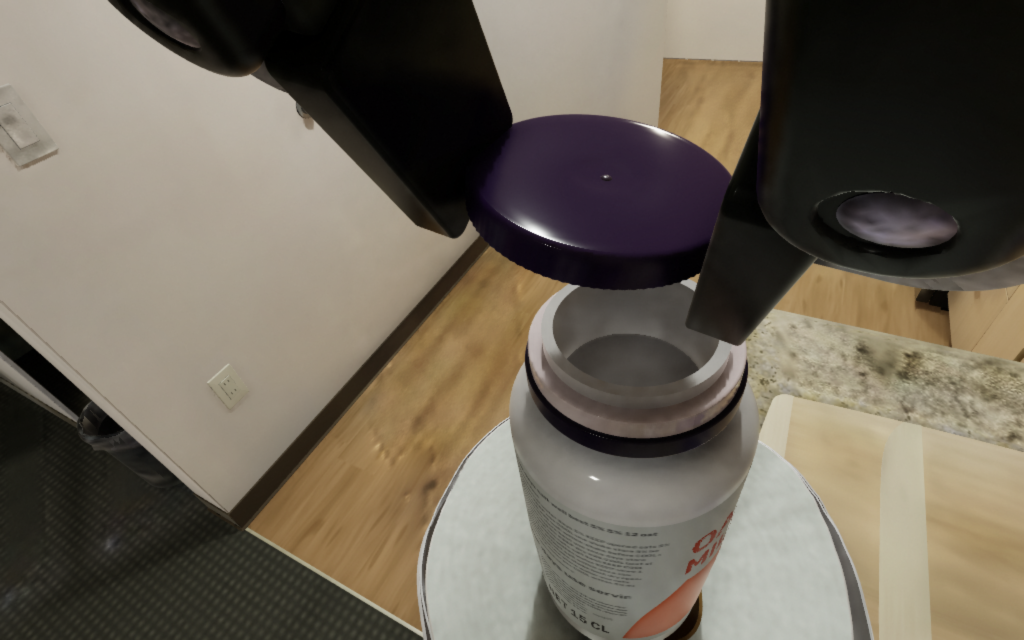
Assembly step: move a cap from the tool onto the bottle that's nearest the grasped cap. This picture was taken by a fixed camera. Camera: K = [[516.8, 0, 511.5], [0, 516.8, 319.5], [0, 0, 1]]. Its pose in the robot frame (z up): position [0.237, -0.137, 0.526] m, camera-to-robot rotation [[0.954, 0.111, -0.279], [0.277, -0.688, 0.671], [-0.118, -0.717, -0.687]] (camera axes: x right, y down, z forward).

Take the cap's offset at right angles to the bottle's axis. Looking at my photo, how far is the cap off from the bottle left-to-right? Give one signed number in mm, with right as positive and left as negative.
-6.3 mm

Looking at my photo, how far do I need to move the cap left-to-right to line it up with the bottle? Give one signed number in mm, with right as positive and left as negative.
+6.3 mm

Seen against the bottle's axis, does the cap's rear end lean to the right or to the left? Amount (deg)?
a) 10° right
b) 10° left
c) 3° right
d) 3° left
a

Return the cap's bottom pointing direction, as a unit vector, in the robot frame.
[-0.17, -0.02, -0.98]

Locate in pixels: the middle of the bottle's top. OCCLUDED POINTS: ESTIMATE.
(633, 322)

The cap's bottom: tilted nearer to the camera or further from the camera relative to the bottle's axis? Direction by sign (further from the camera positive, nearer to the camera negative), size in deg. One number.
0

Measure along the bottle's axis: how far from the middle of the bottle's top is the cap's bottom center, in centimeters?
2.32 cm

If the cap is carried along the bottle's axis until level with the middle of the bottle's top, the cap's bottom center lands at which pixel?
(597, 317)

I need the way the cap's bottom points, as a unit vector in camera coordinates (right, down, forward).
[-0.05, 0.70, 0.71]

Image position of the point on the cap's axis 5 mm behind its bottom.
(602, 171)

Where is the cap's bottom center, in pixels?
(596, 202)

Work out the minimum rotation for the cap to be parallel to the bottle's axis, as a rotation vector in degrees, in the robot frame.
[1, -10, 0]

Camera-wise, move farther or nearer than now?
Nearer

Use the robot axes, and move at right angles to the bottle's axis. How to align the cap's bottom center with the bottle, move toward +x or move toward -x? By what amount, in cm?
0.63 cm +x

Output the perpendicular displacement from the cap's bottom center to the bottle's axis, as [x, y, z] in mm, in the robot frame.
[6.3, -0.2, 0.0]
